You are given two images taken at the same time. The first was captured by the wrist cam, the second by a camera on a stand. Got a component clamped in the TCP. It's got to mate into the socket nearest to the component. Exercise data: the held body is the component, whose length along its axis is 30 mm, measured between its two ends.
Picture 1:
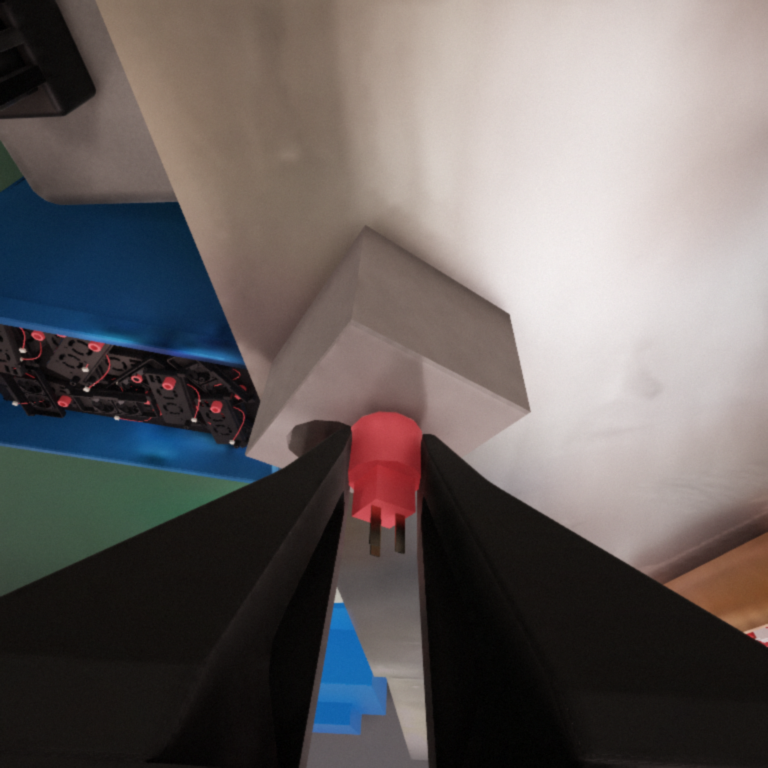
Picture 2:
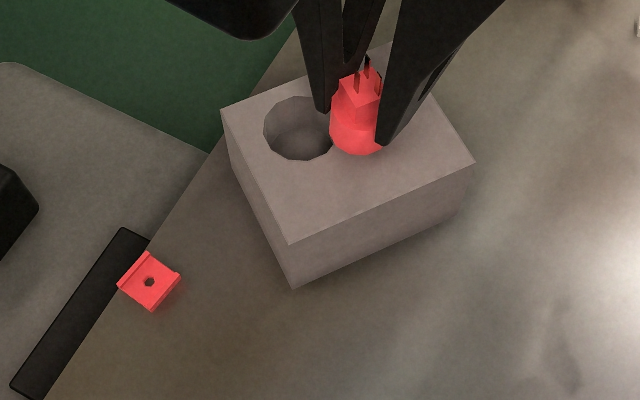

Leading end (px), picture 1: (386, 431)
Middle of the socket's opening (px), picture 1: (328, 445)
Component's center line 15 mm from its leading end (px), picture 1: (384, 486)
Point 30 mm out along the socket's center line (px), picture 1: (310, 563)
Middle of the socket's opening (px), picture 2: (301, 127)
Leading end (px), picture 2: (359, 130)
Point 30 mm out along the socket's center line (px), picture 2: (298, 64)
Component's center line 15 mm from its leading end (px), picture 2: (362, 101)
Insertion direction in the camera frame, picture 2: [0.00, 0.44, 0.90]
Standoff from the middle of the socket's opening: 0.4 mm
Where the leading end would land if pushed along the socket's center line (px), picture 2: (359, 131)
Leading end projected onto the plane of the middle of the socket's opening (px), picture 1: (386, 430)

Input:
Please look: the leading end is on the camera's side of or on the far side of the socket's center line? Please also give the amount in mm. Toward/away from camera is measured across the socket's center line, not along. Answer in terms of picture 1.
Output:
9.1 mm to the camera's side

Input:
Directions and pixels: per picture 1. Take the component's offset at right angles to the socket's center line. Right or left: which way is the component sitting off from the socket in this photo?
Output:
right

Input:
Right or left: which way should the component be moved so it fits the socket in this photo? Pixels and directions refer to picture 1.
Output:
left

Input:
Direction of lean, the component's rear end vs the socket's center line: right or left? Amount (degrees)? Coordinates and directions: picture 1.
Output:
1° right
